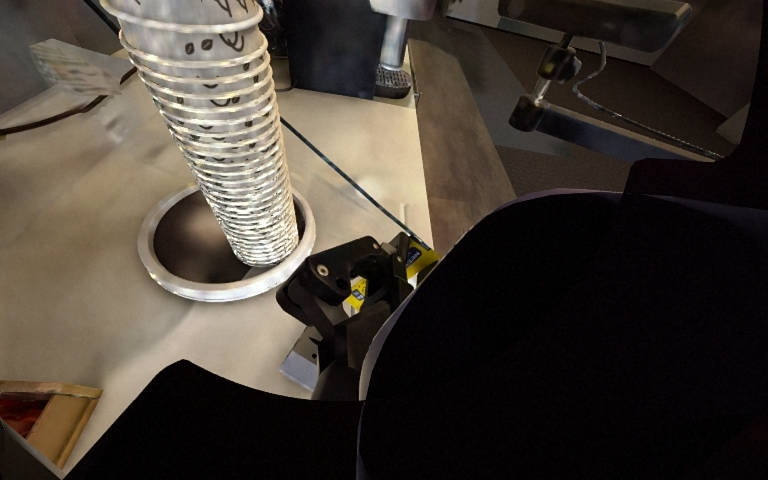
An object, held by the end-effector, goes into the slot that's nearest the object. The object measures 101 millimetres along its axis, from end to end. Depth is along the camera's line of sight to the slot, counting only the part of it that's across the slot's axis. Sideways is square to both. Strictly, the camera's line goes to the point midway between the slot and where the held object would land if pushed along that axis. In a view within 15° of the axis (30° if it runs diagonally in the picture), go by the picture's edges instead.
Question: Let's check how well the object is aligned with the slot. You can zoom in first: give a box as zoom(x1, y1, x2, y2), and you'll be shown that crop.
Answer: zoom(280, 210, 470, 400)
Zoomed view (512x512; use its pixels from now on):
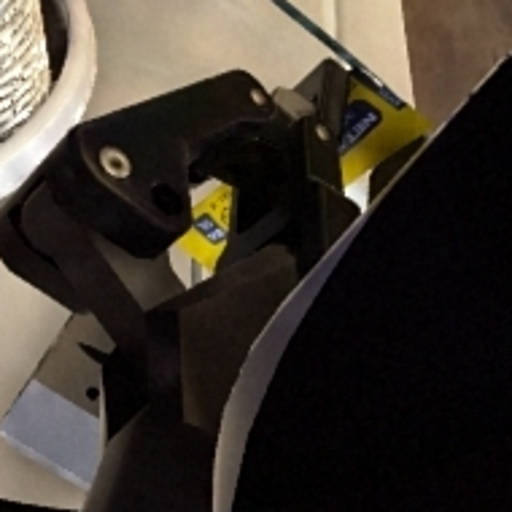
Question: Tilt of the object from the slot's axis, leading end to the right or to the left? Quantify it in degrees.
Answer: 9° left
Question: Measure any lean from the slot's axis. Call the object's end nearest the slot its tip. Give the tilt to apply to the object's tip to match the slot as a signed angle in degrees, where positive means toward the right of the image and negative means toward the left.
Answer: +9°
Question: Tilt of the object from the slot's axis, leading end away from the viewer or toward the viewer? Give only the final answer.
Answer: away
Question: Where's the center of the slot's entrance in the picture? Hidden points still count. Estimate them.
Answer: (109, 362)
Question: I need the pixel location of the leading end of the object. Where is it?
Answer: (193, 257)
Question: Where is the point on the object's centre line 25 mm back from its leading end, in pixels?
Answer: (236, 222)
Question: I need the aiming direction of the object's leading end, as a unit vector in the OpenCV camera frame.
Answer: [-0.65, 0.59, 0.48]
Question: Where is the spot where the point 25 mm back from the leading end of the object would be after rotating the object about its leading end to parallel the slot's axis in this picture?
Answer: (228, 213)
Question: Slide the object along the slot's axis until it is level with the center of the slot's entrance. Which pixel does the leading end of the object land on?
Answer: (111, 358)
